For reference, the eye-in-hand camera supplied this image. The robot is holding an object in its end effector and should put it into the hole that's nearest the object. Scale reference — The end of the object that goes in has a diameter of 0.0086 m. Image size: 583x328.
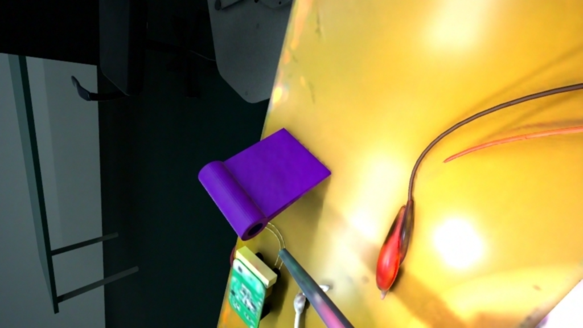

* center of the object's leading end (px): [281, 251]
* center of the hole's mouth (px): [255, 229]
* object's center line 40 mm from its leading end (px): [330, 314]
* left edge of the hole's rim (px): [247, 235]
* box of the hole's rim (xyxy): [247, 223, 262, 235]
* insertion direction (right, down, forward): [-0.63, -0.64, 0.44]
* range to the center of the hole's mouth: 16.0 cm
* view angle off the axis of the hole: 70°
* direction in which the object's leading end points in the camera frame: [-0.61, -0.59, 0.53]
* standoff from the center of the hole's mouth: 21 mm
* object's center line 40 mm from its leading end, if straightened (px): [331, 314]
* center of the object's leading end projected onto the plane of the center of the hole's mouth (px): [260, 224]
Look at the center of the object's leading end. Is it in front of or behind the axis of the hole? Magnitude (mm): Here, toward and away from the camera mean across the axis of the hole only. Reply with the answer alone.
in front, 1 mm
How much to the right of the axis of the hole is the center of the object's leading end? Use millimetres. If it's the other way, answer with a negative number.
4
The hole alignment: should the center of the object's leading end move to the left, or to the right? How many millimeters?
left, 4 mm
